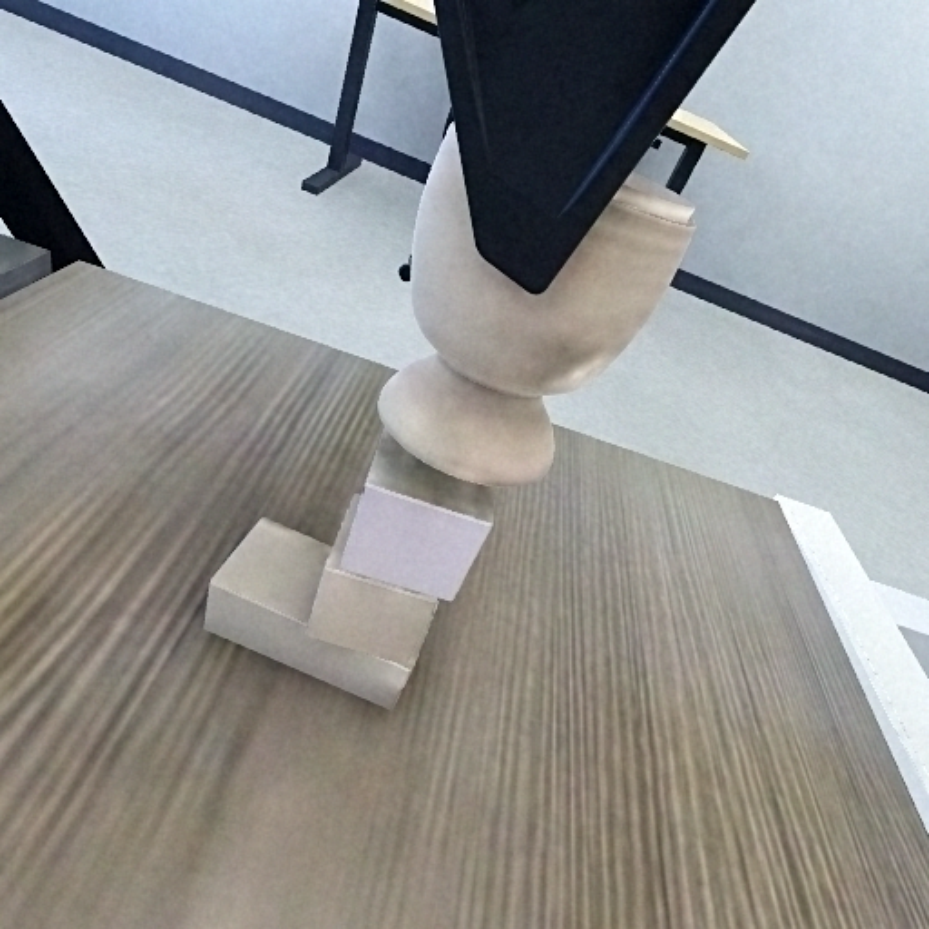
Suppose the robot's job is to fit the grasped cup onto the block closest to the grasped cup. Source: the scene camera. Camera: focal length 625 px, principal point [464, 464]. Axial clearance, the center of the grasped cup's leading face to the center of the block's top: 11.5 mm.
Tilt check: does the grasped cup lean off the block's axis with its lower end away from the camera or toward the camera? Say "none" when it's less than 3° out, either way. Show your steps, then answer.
If it were straight, the grasped cup would be seen about 57° from end-on
It's seen about 62° from end-on
Its back end leans 62 - 57 = 5° away from the camera, so its lower end points toward the camera
Answer: Toward
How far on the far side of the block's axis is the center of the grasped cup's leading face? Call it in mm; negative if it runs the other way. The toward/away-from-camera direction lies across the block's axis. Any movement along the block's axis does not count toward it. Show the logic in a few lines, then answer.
Lower end at [465, 429], block at [439, 462]
Gap along the axis ≈ 11.5 mm
Pushed straight on, it lands at [449, 467]
Its miss has a component of 0.4 px toward the camera
Scale that way ≈ 2.55 px/mm
Offset = 0.4 / 2.55 = 0.2 mm
Answer: -0.2
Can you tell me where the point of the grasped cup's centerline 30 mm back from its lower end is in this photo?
[516, 307]
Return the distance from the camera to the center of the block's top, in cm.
14.7 cm
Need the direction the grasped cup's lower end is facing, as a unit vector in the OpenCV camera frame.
[-0.34, 0.79, 0.52]
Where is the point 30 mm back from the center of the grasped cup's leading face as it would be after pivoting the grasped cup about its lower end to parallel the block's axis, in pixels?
[516, 311]
